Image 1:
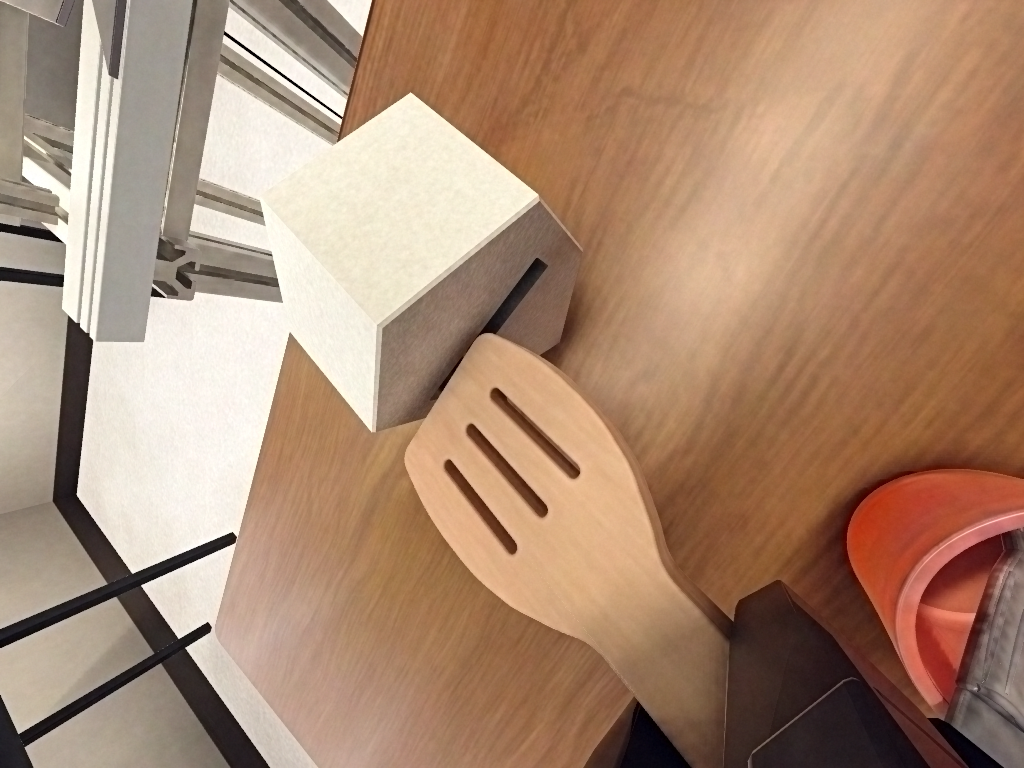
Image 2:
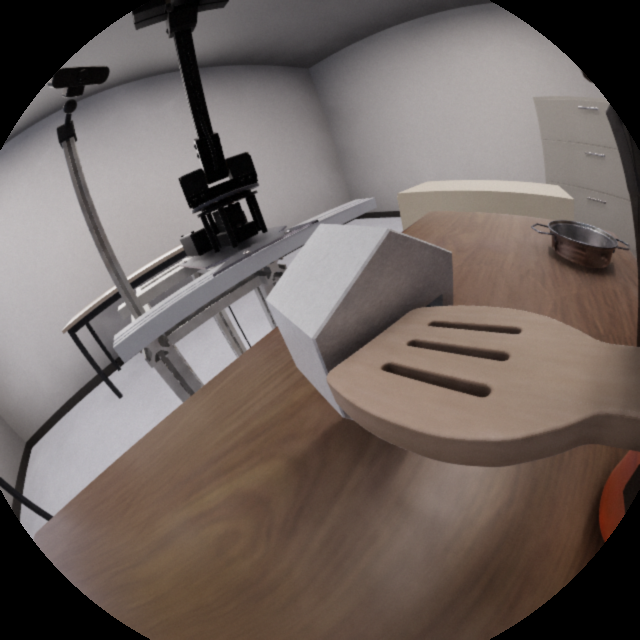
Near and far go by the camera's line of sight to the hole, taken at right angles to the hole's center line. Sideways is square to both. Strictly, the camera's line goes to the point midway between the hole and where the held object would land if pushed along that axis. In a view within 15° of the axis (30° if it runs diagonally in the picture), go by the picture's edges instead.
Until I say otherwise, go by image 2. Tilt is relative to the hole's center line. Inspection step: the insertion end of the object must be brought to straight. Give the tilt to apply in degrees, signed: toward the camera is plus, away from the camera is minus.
7°
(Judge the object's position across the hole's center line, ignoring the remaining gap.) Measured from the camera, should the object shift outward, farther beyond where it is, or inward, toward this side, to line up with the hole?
Outward
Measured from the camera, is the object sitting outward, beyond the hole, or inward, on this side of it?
Inward
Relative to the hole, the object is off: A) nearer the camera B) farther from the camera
A
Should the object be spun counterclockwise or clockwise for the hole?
Counterclockwise
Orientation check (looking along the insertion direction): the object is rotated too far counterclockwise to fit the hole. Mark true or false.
False
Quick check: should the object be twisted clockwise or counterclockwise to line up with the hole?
counterclockwise
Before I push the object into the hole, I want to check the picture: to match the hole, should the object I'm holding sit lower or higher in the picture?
higher
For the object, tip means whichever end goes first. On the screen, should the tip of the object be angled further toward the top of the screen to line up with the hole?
Yes
